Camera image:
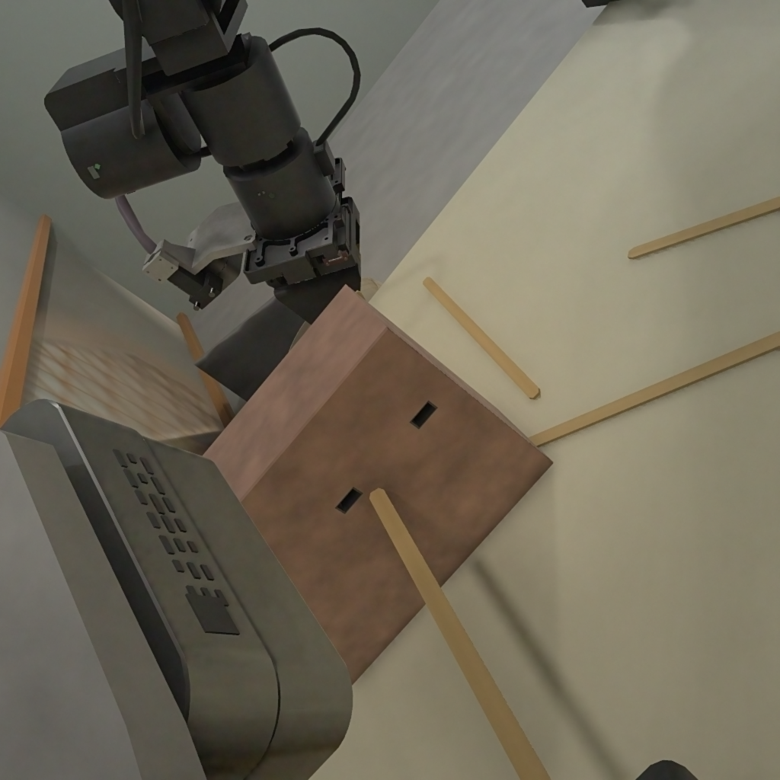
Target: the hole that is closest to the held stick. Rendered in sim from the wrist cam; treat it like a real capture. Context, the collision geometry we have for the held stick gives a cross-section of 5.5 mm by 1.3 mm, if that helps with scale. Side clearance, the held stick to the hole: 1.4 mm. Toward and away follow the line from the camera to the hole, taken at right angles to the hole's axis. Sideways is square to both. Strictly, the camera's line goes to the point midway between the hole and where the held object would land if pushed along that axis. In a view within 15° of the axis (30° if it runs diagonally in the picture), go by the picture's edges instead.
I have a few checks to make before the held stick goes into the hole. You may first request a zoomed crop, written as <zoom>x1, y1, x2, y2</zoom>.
<zoom>310, 420, 450, 560</zoom>
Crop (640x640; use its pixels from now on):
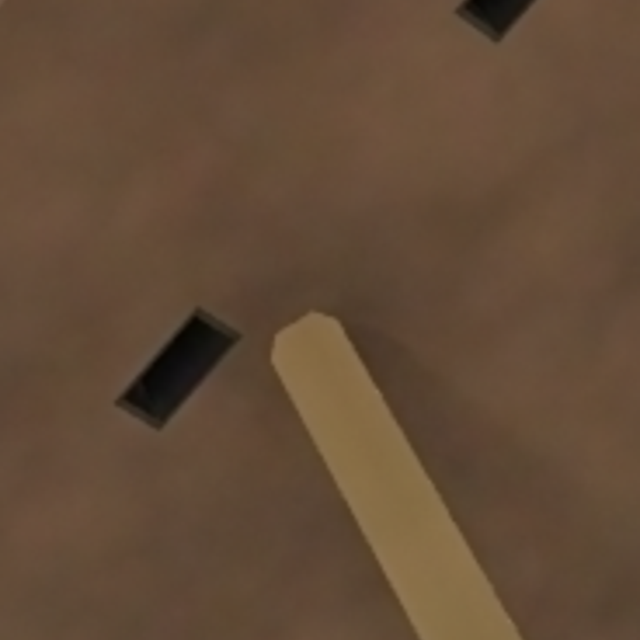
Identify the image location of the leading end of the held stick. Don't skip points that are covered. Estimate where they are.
(298, 328)
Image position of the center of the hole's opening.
(178, 369)
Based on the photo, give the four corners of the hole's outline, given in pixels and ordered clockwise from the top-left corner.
(194, 315), (234, 340), (162, 422), (122, 398)
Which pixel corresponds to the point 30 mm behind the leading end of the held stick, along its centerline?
(440, 584)
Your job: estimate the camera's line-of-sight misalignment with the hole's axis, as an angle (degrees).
37 deg
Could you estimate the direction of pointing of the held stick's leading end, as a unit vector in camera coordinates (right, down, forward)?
[-0.32, -0.44, 0.84]
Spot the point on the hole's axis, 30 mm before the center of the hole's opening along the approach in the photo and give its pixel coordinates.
(304, 611)
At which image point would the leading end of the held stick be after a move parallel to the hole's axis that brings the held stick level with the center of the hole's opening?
(276, 292)
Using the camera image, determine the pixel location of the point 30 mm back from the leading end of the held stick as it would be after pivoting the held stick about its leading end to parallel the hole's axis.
(441, 571)
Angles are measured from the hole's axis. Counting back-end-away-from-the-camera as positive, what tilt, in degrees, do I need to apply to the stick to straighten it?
-2 degrees
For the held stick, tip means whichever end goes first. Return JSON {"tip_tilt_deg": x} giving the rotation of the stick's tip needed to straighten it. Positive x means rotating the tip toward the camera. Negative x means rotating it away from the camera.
{"tip_tilt_deg": -2}
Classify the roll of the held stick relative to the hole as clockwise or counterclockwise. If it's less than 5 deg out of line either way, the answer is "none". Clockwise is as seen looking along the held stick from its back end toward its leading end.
Clockwise
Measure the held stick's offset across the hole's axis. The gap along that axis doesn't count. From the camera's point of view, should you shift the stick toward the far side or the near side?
The far side
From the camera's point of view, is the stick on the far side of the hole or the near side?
The near side
